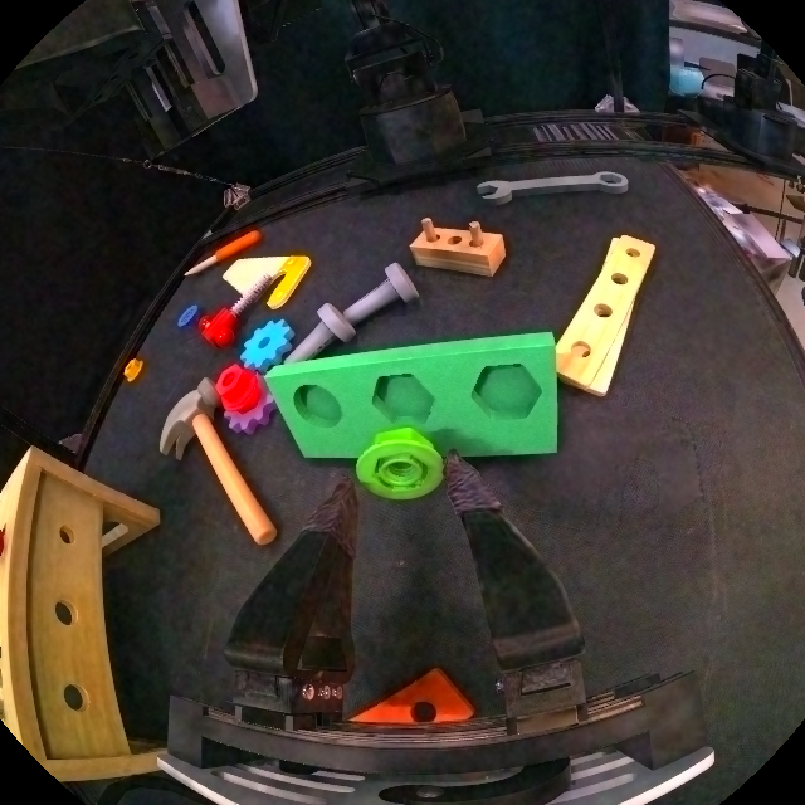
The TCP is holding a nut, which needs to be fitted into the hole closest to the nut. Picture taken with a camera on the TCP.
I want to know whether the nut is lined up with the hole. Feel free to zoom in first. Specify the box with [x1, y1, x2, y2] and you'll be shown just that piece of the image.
[330, 350, 510, 530]
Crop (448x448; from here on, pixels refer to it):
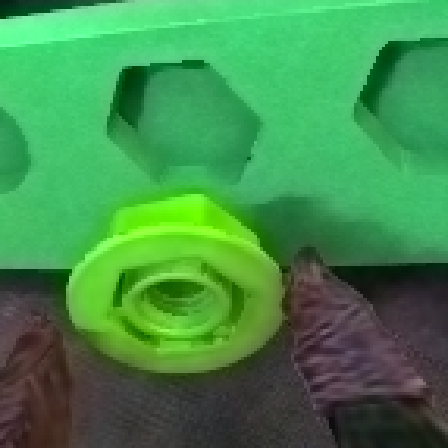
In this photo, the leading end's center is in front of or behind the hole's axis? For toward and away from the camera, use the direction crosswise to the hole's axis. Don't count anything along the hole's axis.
Behind
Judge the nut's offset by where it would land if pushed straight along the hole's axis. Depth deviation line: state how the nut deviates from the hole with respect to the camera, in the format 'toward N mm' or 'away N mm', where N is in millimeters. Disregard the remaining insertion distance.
away 2 mm
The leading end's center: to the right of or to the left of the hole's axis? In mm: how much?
Right, 8 mm
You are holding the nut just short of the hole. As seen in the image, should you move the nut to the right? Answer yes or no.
No
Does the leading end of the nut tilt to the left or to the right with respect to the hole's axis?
Left
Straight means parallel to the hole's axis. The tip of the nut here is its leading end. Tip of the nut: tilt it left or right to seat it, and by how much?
Right by 14°
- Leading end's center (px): [177, 252]
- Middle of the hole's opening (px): [181, 127]
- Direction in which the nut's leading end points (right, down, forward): [0.01, -0.61, 0.80]
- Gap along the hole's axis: 29 mm
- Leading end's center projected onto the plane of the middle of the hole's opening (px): [216, 150]
